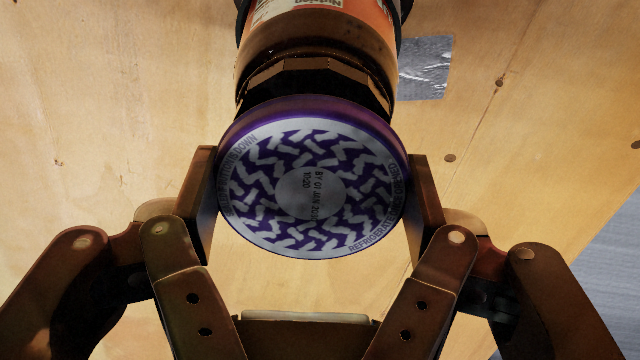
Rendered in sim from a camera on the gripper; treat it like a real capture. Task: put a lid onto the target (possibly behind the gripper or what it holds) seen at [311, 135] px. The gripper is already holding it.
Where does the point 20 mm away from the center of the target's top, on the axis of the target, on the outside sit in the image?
x=309, y=171

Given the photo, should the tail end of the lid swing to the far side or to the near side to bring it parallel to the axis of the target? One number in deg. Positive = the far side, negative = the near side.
+4.3

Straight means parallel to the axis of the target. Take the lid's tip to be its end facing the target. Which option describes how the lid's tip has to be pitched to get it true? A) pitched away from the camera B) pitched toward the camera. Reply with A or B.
B

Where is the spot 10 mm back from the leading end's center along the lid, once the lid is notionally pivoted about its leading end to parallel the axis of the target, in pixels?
x=310, y=198

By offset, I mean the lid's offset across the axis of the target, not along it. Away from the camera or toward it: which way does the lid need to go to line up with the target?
away

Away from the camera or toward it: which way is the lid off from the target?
toward

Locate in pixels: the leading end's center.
x=311, y=177

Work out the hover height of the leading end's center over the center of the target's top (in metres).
0.025 m

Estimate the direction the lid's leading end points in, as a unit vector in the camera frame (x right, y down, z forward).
[0.03, -0.65, 0.76]

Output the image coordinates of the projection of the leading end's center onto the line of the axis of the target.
x=308, y=182

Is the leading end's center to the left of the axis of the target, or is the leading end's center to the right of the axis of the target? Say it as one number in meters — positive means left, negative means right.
-0.001

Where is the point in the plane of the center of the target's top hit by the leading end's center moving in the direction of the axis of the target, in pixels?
x=314, y=130

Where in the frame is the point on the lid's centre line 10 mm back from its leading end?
x=310, y=196
